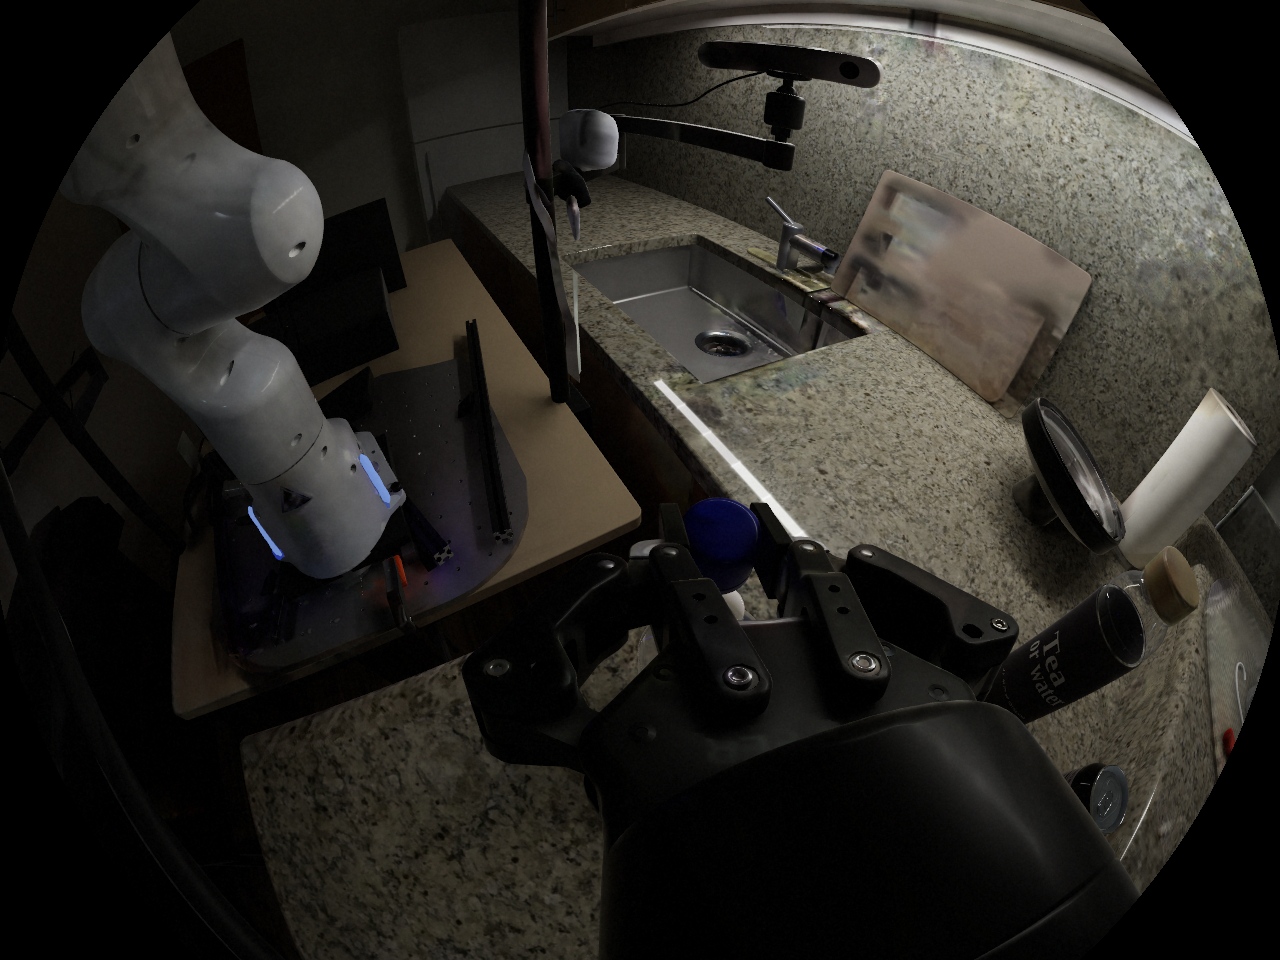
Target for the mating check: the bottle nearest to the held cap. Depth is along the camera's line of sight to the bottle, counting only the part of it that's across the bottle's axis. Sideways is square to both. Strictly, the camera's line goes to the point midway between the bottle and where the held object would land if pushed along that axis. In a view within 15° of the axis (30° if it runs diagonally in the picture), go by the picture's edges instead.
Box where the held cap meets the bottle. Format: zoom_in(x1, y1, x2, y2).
zoom_in(620, 490, 790, 660)
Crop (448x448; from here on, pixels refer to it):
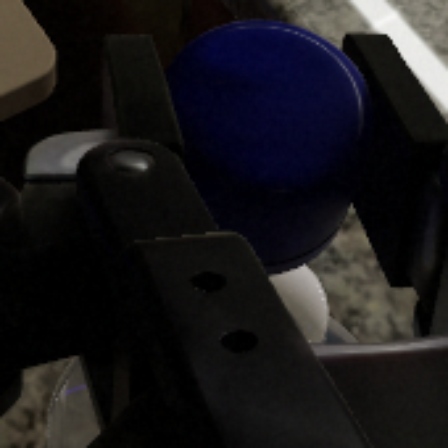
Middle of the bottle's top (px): (256, 308)
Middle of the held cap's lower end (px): (247, 185)
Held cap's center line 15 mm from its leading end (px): (261, 132)
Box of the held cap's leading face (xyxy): [144, 100, 348, 278]
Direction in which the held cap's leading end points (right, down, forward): [0.01, 0.64, 0.77]
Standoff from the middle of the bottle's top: 33.5 mm
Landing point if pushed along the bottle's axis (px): (218, 284)
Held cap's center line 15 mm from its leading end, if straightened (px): (263, 130)
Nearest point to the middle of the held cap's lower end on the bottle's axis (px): (292, 213)
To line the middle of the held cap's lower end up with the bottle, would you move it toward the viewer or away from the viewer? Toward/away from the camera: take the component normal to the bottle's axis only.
Toward
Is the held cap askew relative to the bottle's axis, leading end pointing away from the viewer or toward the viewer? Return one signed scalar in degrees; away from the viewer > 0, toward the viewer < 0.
1
